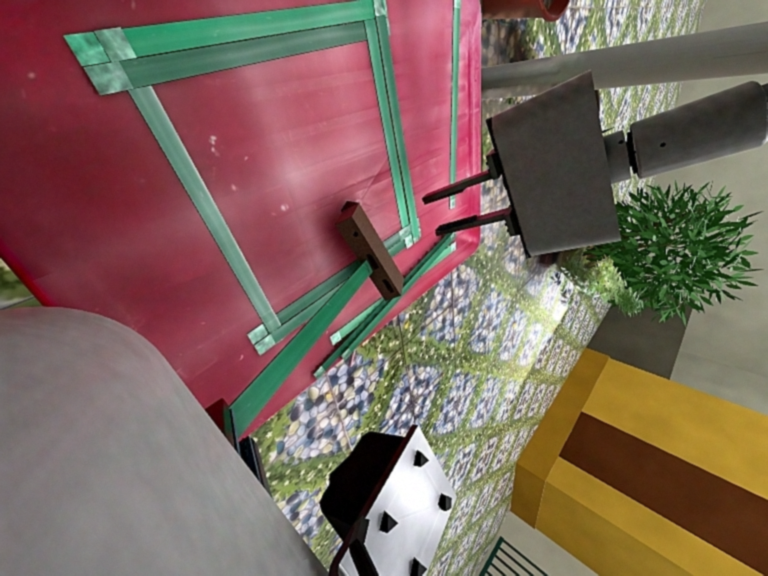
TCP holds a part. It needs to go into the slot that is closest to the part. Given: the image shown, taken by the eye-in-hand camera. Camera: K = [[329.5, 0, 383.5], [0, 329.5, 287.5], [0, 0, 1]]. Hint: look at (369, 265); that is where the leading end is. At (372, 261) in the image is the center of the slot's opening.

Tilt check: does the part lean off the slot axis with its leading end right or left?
Right

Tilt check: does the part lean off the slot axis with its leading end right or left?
Right
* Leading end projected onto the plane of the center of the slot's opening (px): (369, 264)

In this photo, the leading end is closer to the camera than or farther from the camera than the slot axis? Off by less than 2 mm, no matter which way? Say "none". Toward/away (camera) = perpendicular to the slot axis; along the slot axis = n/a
Farther

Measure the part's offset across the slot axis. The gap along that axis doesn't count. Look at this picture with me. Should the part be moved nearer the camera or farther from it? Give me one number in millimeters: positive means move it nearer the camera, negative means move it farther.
+6 mm
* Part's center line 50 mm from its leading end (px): (354, 283)
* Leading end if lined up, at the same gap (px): (372, 262)
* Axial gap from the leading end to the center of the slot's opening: 2 mm

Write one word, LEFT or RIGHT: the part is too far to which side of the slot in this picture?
LEFT

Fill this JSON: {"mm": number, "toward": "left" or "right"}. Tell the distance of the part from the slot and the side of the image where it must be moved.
{"mm": 2, "toward": "right"}
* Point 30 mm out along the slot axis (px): (367, 276)
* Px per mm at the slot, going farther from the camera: 0.7
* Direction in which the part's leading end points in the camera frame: [0.26, -0.40, 0.88]

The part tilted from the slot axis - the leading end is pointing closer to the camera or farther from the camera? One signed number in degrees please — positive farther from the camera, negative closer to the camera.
10

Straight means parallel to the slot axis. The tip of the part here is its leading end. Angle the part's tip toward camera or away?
toward
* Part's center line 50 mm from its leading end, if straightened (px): (360, 292)
